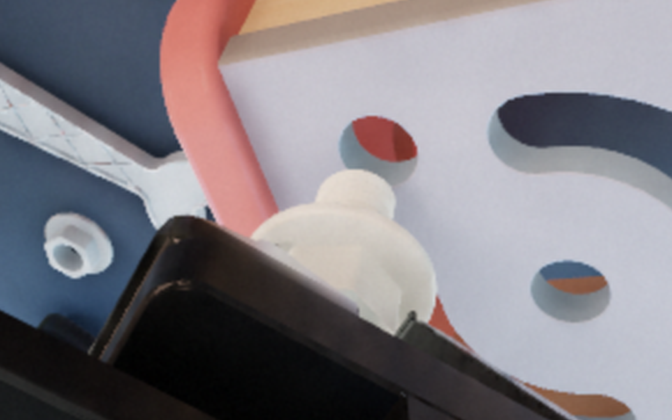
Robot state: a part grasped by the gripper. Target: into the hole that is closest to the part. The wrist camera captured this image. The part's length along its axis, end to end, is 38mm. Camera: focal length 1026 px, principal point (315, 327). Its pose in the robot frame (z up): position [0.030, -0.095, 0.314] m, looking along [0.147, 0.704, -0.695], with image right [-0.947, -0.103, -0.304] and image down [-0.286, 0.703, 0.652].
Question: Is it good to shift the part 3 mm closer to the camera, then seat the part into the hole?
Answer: No. Tilt the part's rear end 8° left and 3° farther from the camera, pivoting on its leading end. Then make that move, and guide it straight in.
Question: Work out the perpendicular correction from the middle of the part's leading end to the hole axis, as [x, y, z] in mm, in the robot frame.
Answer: [-0.2, -2.8, 0.0]
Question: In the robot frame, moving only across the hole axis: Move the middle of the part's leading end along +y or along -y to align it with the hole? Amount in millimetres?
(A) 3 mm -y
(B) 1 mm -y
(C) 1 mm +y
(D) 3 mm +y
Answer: A
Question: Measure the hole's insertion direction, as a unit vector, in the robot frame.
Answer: [0.00, 0.00, -1.00]
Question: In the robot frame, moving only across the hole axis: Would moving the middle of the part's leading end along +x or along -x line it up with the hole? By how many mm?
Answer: 0 mm
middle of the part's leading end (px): (360, 194)
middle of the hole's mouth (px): (378, 152)
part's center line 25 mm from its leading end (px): (340, 282)
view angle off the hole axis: 36°
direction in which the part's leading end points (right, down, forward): [0.16, -0.67, 0.72]
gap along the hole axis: 10 mm
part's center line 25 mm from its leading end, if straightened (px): (319, 278)
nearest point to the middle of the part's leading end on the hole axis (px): (363, 182)
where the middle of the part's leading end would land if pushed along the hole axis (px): (374, 164)
